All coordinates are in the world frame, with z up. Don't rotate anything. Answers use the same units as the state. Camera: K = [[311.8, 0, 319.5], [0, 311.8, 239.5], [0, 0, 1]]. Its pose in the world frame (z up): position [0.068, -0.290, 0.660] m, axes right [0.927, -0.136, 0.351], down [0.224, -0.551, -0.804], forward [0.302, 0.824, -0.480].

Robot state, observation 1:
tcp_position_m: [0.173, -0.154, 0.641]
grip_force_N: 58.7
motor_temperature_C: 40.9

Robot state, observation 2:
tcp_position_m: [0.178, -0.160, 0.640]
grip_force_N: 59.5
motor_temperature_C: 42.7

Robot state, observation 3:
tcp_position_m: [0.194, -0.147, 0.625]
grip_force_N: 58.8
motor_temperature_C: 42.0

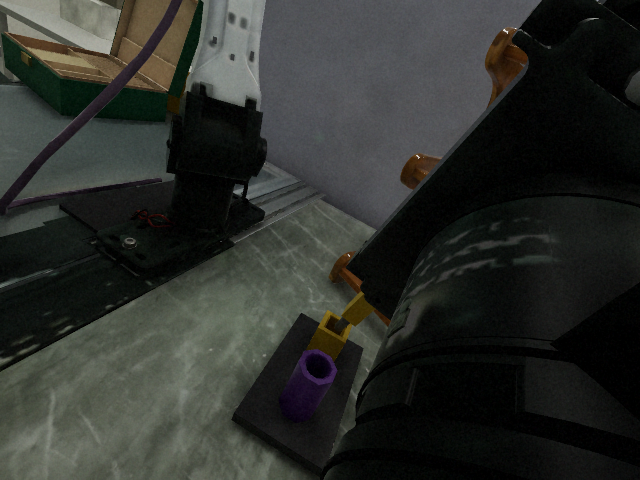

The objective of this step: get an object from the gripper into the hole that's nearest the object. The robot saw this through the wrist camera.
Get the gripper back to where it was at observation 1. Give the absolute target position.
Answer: [0.173, -0.154, 0.641]
